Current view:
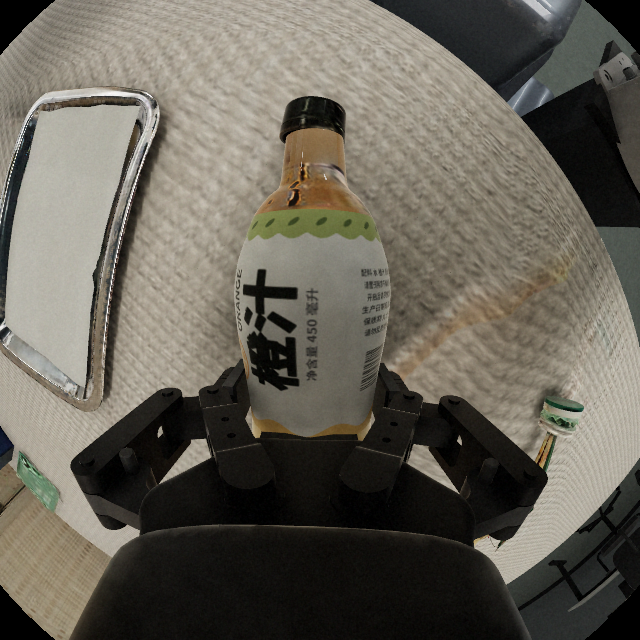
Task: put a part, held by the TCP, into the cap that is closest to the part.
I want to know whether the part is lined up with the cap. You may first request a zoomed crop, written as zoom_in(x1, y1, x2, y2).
zoom_in(180, 100, 470, 390)
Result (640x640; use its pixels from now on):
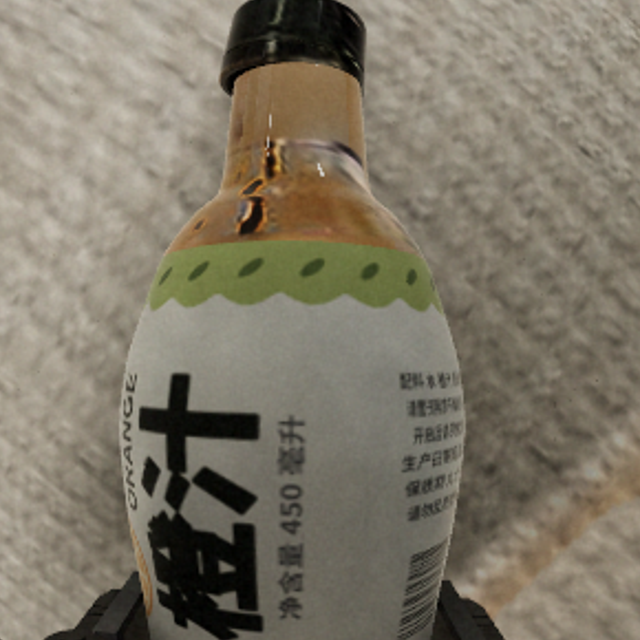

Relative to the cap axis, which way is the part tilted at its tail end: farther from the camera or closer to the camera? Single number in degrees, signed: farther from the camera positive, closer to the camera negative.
-1

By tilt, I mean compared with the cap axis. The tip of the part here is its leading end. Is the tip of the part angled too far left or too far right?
Too far left

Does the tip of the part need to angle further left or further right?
Further right

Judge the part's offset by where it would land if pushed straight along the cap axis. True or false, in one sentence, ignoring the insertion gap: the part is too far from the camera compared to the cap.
False, it is not too far from the camera.

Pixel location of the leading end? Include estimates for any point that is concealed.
(297, 87)

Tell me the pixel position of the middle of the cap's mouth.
(290, 90)

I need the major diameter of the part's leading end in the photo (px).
127 px

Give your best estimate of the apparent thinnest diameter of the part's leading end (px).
47 px

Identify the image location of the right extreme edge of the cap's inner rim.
(356, 98)

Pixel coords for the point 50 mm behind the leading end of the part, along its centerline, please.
(293, 319)

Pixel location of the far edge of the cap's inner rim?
(288, 111)

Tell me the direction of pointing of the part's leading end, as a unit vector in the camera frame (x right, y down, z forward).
[0.01, -0.97, -0.23]

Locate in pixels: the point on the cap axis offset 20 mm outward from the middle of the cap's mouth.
(280, 173)

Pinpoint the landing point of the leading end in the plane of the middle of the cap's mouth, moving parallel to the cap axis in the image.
(298, 79)
